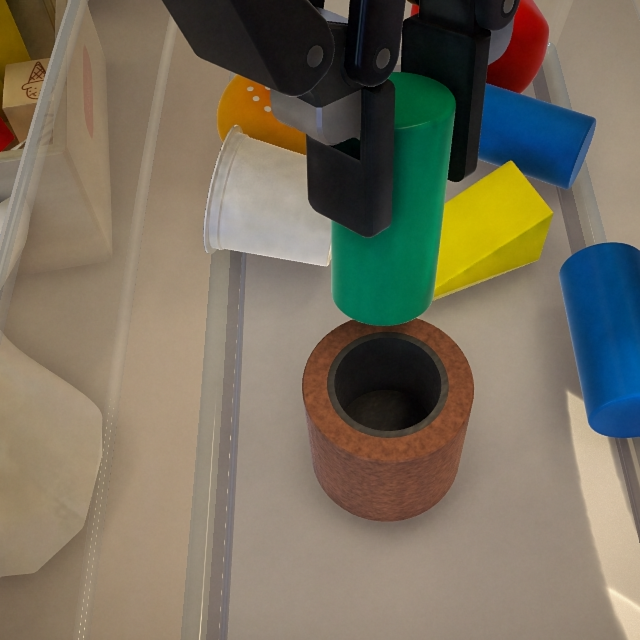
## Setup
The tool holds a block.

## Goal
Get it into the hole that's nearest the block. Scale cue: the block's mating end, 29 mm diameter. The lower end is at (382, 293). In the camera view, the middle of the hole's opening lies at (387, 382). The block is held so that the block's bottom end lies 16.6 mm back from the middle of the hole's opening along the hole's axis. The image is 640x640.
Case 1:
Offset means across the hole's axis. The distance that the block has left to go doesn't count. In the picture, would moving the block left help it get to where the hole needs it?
No
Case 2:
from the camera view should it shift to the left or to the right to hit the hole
to the right
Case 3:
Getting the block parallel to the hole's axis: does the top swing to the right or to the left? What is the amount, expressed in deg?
left, 1 degree
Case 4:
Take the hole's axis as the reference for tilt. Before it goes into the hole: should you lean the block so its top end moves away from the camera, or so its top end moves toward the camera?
toward
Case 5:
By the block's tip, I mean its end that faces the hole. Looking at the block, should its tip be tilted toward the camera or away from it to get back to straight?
away
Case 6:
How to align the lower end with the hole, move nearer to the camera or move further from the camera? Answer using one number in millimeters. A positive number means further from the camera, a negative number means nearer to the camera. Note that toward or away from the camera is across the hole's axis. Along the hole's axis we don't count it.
-19.1
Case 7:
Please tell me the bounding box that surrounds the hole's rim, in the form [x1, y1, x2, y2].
[334, 337, 441, 430]
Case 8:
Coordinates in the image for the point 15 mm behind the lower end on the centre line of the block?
(384, 250)
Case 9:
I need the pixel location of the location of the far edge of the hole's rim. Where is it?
(388, 337)
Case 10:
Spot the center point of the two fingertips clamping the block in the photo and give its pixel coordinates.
(391, 191)
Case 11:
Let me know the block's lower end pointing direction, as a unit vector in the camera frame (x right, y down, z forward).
[0.02, 0.75, 0.66]
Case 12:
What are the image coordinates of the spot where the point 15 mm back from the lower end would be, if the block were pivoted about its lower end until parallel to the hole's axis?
(383, 260)
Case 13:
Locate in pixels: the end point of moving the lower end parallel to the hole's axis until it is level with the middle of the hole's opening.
(381, 326)
